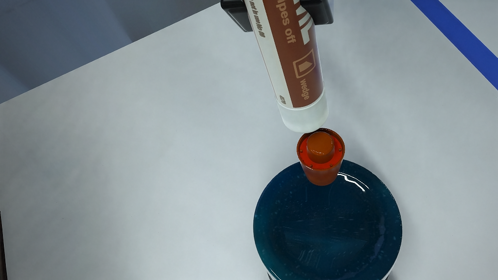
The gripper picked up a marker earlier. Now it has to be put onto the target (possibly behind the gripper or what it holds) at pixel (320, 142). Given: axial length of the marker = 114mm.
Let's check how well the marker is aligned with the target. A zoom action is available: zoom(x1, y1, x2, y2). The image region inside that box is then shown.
zoom(230, 40, 360, 170)
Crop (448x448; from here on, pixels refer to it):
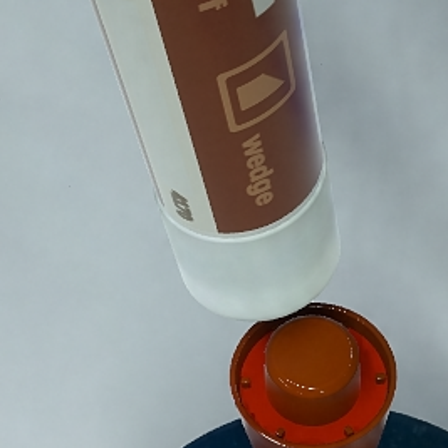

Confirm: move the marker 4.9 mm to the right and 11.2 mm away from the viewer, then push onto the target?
No. That move goes the wrong way. Tilt the marker's top 4° to the right and 3° toward the viewer, pivoting on its lower end. Move the marker 4.9 mm to the right and 11.2 mm toward the viewer. Then slide it straight on.

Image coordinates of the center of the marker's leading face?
(259, 254)

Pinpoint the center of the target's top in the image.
(311, 352)

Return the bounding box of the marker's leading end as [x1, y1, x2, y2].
[180, 188, 340, 323]

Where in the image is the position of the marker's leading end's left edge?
(180, 264)

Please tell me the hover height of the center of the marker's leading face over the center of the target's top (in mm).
3.4 mm

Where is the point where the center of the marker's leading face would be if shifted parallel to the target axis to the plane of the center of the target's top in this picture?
(260, 268)

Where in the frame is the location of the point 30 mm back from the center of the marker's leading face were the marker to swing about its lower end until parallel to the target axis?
(242, 92)

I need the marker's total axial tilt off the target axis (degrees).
5°
